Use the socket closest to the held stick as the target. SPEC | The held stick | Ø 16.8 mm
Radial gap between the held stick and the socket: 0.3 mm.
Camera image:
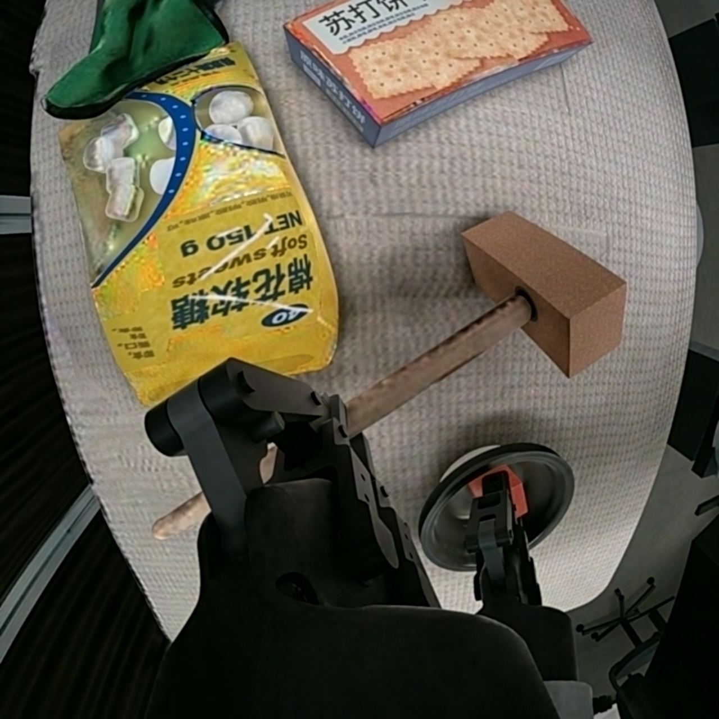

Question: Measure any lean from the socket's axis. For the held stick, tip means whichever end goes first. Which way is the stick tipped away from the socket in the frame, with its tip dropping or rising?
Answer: rising
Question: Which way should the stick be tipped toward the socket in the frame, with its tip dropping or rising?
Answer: dropping
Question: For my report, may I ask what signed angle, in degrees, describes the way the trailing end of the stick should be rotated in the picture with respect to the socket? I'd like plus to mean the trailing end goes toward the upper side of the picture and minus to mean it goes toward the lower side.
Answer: +4°
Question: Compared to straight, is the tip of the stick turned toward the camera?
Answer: No
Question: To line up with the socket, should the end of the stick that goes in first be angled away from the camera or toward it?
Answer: toward
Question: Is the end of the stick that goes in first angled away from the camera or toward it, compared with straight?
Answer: away
